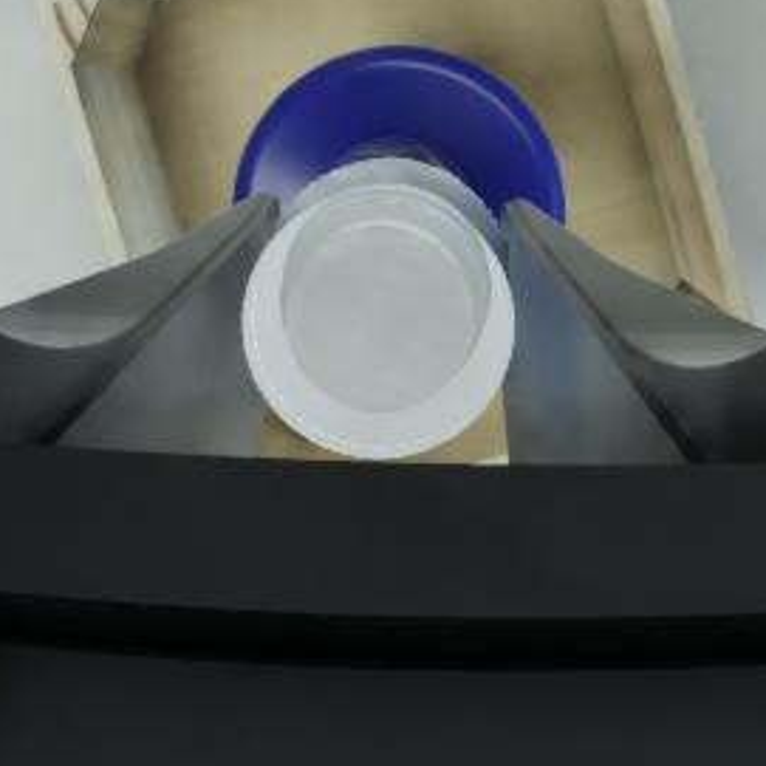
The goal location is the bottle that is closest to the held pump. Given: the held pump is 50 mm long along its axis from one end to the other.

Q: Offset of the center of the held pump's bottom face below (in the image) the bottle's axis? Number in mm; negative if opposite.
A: 2.9
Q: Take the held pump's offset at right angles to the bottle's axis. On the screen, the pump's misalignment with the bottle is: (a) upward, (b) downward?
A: (b) downward
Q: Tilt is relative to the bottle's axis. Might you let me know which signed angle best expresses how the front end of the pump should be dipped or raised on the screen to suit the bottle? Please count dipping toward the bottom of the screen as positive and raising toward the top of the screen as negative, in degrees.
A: -4.2°
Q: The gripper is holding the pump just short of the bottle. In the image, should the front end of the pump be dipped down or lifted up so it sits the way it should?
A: up
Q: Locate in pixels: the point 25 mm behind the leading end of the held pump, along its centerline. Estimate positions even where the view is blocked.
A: x=384, y=296
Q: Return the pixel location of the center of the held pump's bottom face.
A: x=389, y=275
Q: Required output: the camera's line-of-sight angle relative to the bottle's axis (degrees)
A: 7.2
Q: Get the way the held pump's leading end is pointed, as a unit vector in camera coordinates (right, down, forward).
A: [0.03, 0.01, 1.00]
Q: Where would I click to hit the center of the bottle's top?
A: x=392, y=230
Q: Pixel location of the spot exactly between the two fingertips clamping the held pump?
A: x=381, y=224
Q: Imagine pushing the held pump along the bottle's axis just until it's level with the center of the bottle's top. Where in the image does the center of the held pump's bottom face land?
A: x=395, y=252
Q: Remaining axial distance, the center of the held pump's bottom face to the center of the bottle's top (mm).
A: Hard to tell from nearly end-on: roughly 17 to 35 mm. A look from the side would settle it.
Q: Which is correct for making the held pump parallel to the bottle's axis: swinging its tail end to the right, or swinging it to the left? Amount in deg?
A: 1.3° left
